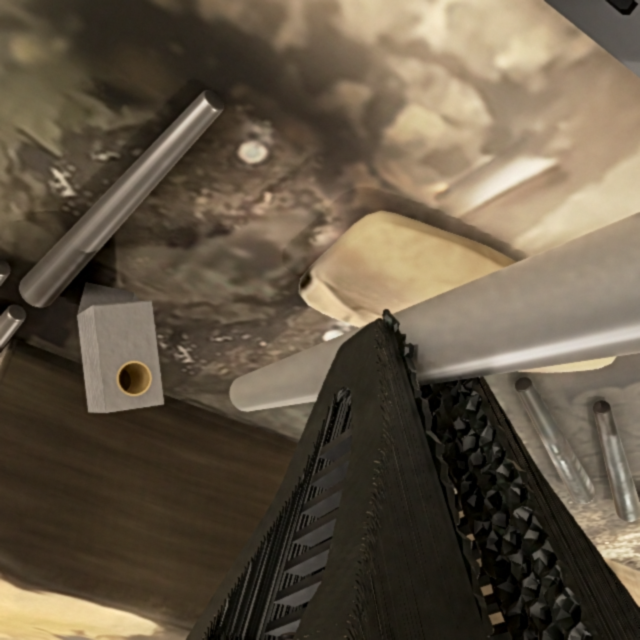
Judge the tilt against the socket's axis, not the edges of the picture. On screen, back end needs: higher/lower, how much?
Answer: Lower, 5°

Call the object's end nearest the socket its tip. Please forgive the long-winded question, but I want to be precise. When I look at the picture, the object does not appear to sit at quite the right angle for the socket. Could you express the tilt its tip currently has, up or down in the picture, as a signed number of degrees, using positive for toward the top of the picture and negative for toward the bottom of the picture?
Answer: -5°

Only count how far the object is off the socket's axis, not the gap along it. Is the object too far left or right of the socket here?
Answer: left

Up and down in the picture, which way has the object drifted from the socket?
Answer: Down
